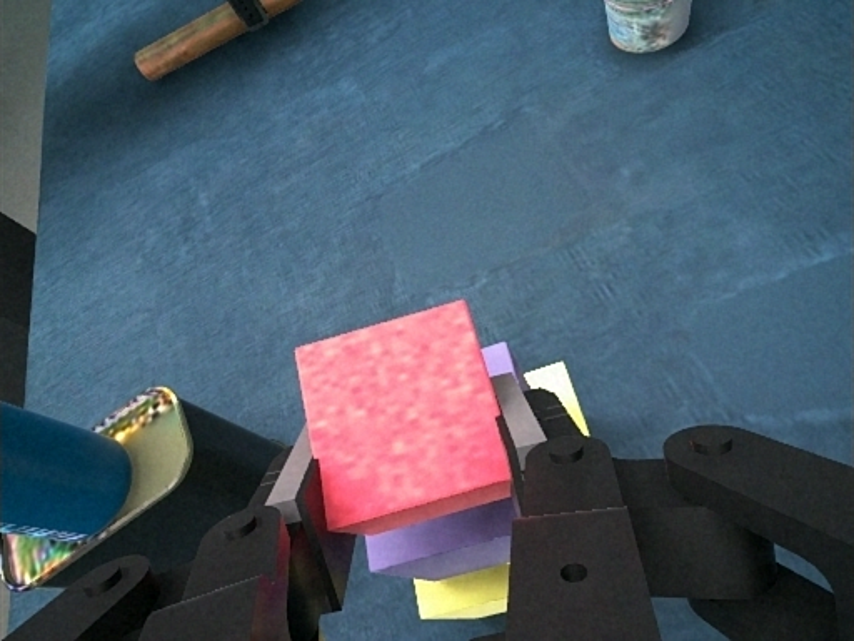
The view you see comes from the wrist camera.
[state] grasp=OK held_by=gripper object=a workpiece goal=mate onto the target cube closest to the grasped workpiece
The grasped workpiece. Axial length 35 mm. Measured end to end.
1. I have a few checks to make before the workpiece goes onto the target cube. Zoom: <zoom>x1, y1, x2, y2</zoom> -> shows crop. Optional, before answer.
<zoom>250, 161, 730, 641</zoom>
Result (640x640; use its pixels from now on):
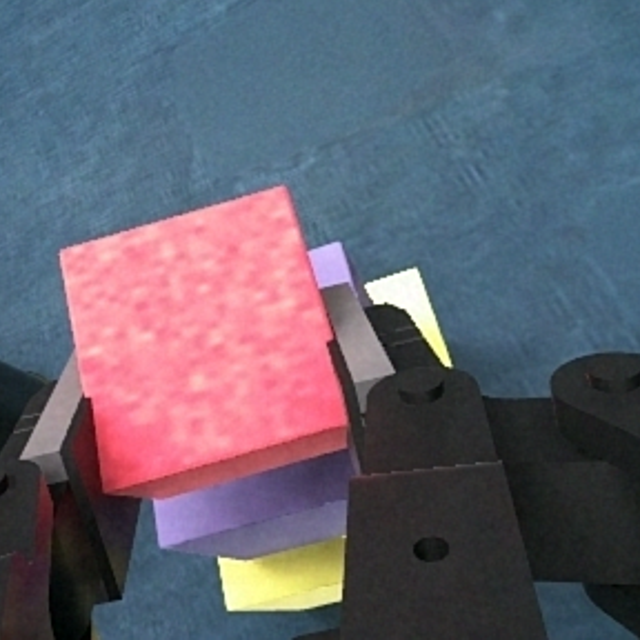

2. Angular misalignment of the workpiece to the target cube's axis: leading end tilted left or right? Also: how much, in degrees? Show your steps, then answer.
Leading end at (232, 373)
30 mm back along its center line: (204, 337)
If it were straight, that would be at (164, 321)
The difference has a component of 39.5 px right
At about 6.36 px/mm, that's 39.5 / 6.36 = 6.2 mm
Its back end leans asin(6.2 / 30) = 12° that way, so its leading end points left
Answer: left, 12°

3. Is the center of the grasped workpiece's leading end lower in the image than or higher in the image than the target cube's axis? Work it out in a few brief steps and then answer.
Leading end at (232, 373), target cube at (253, 386)
Gap along the axis ≈ 16.4 mm
Pushed straight on, it lands at (260, 395)
Its miss has a component of 9.7 px down in the image
Scale that way ≈ 4.98 px/mm
Offset = 9.7 / 4.98 = 1.9 mm
Answer: lower

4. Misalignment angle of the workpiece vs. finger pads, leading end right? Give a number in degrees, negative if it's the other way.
0

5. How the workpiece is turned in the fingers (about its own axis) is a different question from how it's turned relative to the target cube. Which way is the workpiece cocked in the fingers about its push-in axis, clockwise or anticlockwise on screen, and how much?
anticlockwise, 3°

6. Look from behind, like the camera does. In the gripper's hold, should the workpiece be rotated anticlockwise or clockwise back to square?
It should be rotated clockwise by 3 degrees.

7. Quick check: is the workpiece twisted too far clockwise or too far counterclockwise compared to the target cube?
counterclockwise

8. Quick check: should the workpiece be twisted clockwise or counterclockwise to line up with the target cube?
clockwise

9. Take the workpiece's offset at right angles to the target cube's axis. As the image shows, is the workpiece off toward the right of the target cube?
Yes

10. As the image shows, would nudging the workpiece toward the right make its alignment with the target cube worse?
Yes

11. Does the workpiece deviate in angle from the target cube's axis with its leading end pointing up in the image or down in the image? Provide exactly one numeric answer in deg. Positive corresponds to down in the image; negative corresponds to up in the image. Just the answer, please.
-6

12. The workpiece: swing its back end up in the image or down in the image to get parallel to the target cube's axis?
up
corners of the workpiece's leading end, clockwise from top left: (121, 309), (298, 258), (356, 445), (159, 500)
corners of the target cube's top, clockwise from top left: (126, 310), (341, 238), (414, 482), (157, 550)
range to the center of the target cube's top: 15.6 cm
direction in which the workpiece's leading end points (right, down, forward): [0.13, 0.37, 0.92]
